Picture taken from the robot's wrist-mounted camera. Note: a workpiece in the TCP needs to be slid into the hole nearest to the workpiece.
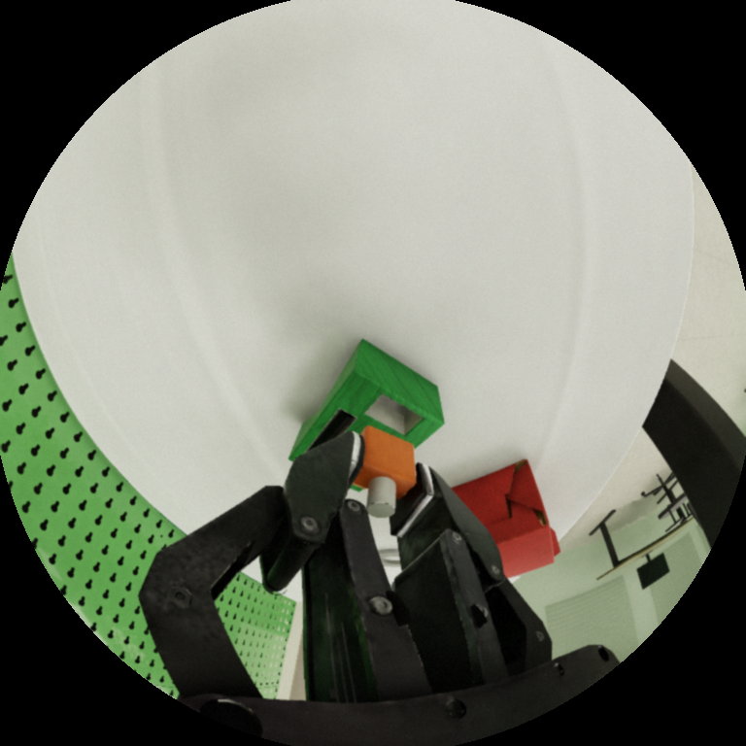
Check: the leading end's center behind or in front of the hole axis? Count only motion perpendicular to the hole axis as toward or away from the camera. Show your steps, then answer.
Leading end at (384, 443), hole at (394, 416)
Gap along the axis ≈ 22.2 mm
Pushed straight in, it lands at (386, 410)
Its miss has a component of 5.8 px toward the viewer
Scale that way ≈ 1.47 px/mm
Offset = 5.8 / 1.47 = 3.9 mm
Answer: in front
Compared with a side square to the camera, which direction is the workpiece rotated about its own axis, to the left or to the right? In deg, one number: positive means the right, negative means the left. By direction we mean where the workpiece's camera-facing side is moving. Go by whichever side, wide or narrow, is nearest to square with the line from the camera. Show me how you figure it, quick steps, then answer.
Across its leading end, its midline runs from (361, 433) to (407, 452)
Square to the camera, that would run from (358, 441) to (410, 444)
So it's rolled about 26° to the right
Answer: 26
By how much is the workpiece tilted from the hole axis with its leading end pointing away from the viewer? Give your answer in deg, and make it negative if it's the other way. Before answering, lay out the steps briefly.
If it were straight, the workpiece would be seen about 48° from end-on
It's seen about 41° from end-on
Its back end leans 48 - 41 = 7° toward the viewer, so its leading end points away from the viewer
Answer: 7
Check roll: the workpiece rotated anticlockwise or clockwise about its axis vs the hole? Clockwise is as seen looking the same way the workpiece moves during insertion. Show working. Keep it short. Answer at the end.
Across its leading end, its midline runs from (361, 433) to (407, 452)
Matched to the hole, that would run from (362, 430) to (405, 454)
So it's rolled about 7° anticlockwise
Answer: anticlockwise
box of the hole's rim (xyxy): [363, 393, 424, 436]
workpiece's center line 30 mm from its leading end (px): (381, 497)
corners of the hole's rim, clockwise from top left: (381, 393), (424, 418), (404, 436), (363, 414)
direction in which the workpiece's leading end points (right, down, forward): [0.07, -0.44, 0.90]
